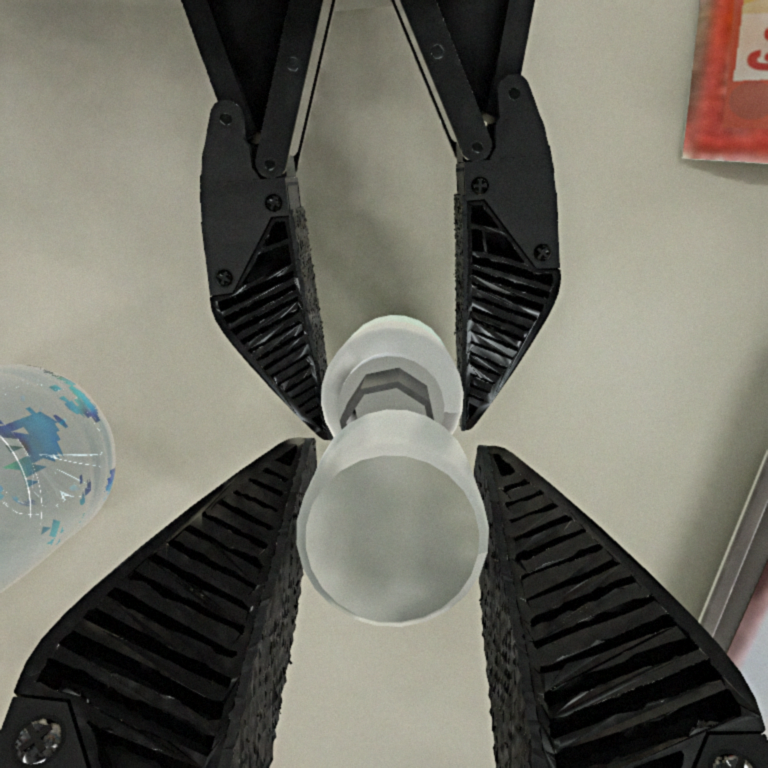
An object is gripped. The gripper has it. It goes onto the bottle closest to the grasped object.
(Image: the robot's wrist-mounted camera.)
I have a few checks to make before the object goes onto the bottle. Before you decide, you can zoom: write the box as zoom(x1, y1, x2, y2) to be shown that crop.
zoom(280, 300, 600, 620)
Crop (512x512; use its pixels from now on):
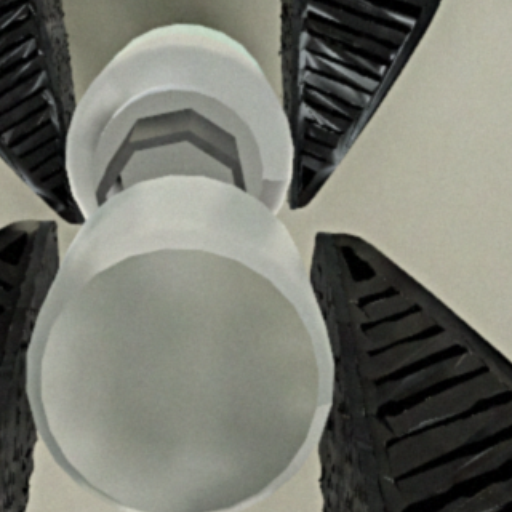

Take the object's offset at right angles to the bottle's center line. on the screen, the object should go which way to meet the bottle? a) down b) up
b

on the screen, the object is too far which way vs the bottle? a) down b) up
a

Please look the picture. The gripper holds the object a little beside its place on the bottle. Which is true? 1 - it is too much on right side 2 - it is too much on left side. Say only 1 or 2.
1

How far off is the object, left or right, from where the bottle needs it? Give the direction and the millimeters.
1.7 mm right
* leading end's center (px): (183, 296)
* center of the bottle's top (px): (173, 207)
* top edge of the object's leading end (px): (183, 174)
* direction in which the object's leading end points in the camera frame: [0.03, -0.14, 0.99]
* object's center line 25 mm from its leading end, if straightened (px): (179, 379)
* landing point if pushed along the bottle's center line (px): (186, 228)
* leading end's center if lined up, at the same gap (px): (167, 270)
